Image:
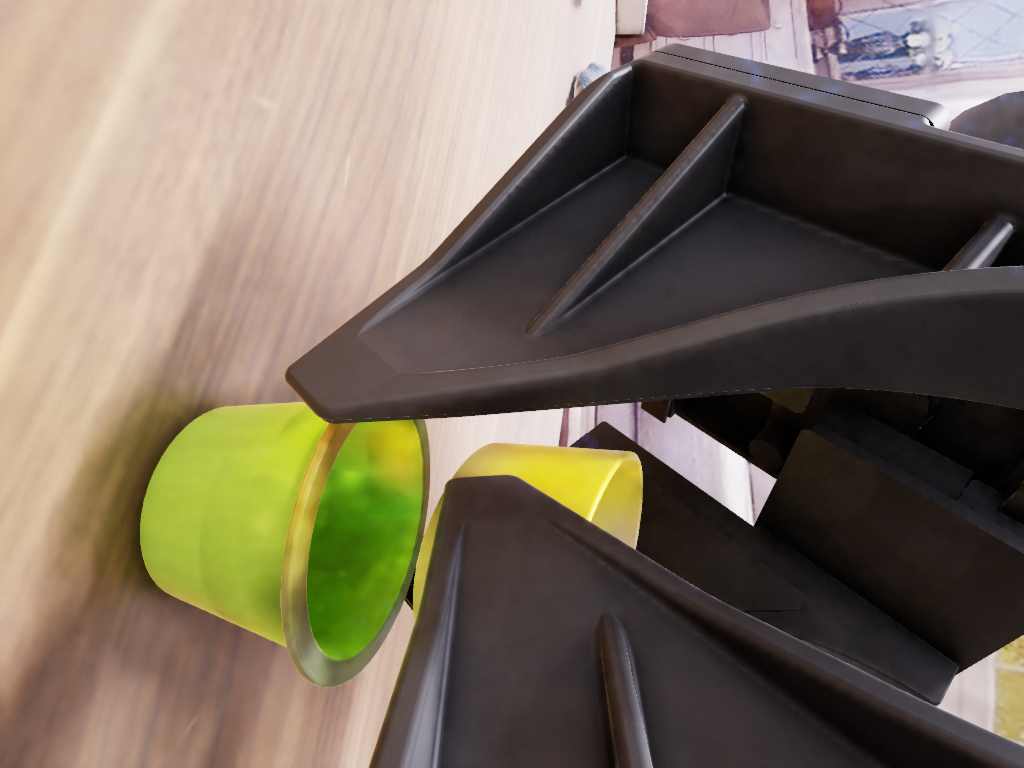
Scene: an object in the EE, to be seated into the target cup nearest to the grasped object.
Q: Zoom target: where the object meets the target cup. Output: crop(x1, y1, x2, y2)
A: crop(190, 270, 660, 740)
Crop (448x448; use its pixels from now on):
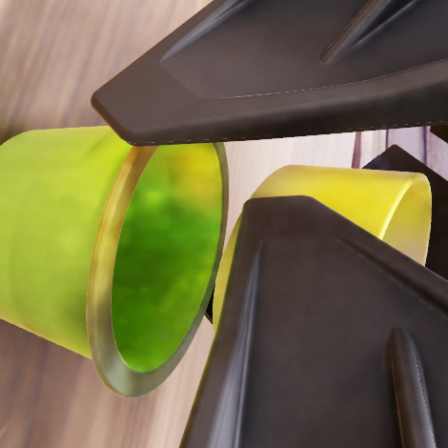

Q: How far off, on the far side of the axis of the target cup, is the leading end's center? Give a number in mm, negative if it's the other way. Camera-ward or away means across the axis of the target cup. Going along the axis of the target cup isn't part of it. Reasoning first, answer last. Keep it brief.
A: Leading end at (270, 259), target cup at (179, 243)
Gap along the axis ≈ 16.3 mm
Pushed straight in, it lands at (200, 248)
Its miss has a component of 21.6 px to the far side
Scale that way ≈ 1.77 px/mm
Offset = 21.6 / 1.77 = 12.2 mm
Answer: 12.2

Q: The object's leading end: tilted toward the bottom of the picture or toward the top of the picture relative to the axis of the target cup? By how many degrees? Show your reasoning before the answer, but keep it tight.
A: Leading end at (270, 259)
10 mm back along its center line: (311, 274)
If it were straight, that would be at (315, 267)
The difference has a component of 7.5 px toward the bottom of the picture
At about 4.93 px/mm, that's 7.5 / 4.93 = 1.5 mm
Its back end leans asin(1.5 / 10) = 9° that way, so its leading end points toward the top of the picture
Answer: 9° up

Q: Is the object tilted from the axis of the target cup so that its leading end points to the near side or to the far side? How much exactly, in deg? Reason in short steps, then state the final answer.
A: If it were straight, the object would be seen about 76° from end-on
It's seen about 66° from end-on
Its back end leans 76 - 66 = 10° to the near side, so its leading end points to the far side
Answer: 10° to the far side
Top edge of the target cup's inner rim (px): (203, 131)
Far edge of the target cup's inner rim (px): (217, 250)
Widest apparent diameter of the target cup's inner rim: 248 px
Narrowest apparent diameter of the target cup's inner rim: 97 px
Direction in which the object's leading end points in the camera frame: [-0.89, -0.19, 0.42]
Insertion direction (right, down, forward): [-0.97, -0.10, 0.21]
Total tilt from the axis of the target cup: 14°
